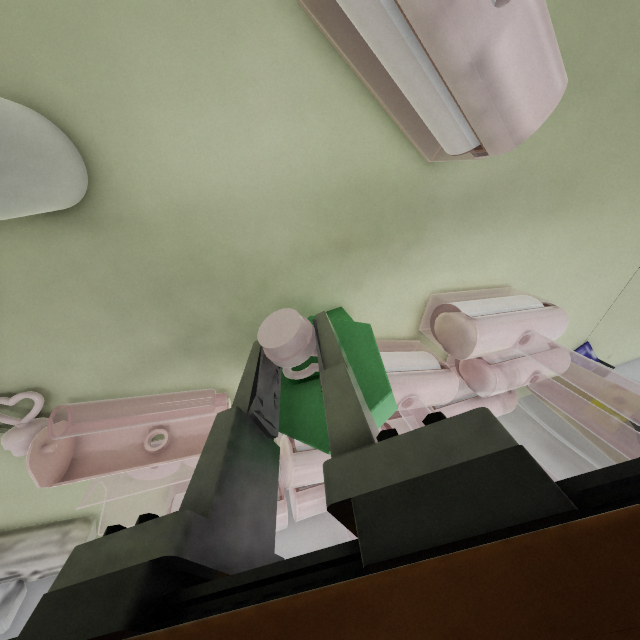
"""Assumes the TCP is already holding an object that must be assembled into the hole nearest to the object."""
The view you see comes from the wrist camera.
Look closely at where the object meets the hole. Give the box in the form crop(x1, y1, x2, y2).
crop(250, 280, 390, 420)
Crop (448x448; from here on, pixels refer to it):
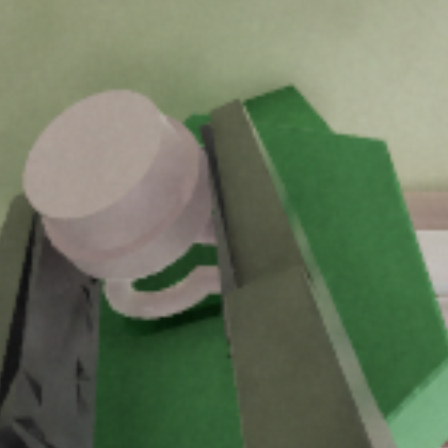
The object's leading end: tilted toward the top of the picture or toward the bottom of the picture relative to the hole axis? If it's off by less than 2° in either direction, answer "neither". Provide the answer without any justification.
down
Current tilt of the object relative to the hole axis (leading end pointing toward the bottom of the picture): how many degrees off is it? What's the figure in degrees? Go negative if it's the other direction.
4
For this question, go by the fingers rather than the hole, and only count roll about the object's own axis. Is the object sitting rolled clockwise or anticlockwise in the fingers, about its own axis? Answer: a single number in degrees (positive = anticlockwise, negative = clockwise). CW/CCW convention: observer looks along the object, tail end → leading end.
-6
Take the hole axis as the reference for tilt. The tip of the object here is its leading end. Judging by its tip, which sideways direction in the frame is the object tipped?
Right
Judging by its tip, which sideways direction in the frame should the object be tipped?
Left
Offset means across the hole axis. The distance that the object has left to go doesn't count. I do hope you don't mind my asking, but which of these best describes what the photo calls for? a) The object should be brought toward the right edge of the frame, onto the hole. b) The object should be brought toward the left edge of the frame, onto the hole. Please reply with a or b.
b
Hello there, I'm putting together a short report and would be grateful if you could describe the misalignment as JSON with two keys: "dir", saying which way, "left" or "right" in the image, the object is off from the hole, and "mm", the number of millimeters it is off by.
{"dir": "right", "mm": 1.0}
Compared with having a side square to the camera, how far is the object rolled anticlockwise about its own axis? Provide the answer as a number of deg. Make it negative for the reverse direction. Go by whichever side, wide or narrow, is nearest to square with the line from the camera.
-30
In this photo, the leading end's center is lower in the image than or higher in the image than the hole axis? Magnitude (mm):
lower, 1.6 mm
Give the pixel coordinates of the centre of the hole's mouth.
(216, 292)
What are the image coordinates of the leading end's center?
(216, 294)
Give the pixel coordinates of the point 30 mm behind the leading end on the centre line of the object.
(127, 192)
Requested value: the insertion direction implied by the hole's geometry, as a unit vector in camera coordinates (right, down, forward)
[0.34, 0.54, 0.77]
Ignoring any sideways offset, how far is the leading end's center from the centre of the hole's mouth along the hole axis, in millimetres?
2.6 mm
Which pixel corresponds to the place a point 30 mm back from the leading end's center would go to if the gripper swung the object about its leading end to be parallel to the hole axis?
(133, 206)
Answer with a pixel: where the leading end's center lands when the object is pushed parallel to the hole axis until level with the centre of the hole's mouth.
(222, 300)
